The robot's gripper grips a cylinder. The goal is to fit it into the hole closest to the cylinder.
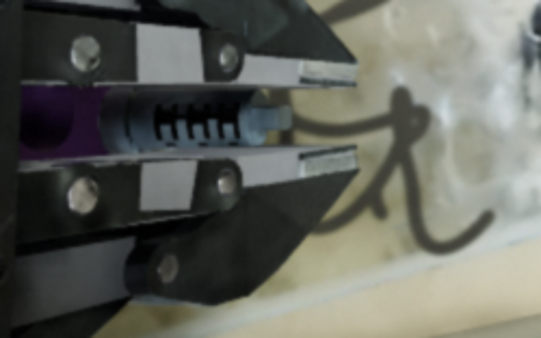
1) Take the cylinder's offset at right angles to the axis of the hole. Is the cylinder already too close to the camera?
No
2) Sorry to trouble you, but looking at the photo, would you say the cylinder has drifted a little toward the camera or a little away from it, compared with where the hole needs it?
away
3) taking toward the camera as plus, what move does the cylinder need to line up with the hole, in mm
+3.6 mm
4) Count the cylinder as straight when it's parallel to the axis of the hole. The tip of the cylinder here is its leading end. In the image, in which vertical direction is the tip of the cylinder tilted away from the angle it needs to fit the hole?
Up
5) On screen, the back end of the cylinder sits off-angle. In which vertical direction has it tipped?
Down
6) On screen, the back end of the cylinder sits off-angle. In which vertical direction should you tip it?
Up
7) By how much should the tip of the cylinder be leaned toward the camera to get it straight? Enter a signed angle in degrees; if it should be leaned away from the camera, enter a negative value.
-5.1°
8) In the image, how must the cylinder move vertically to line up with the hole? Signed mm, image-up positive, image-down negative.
+4.4 mm
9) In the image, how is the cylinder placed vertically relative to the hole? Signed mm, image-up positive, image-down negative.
-4.4 mm
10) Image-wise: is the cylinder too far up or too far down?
Too far down
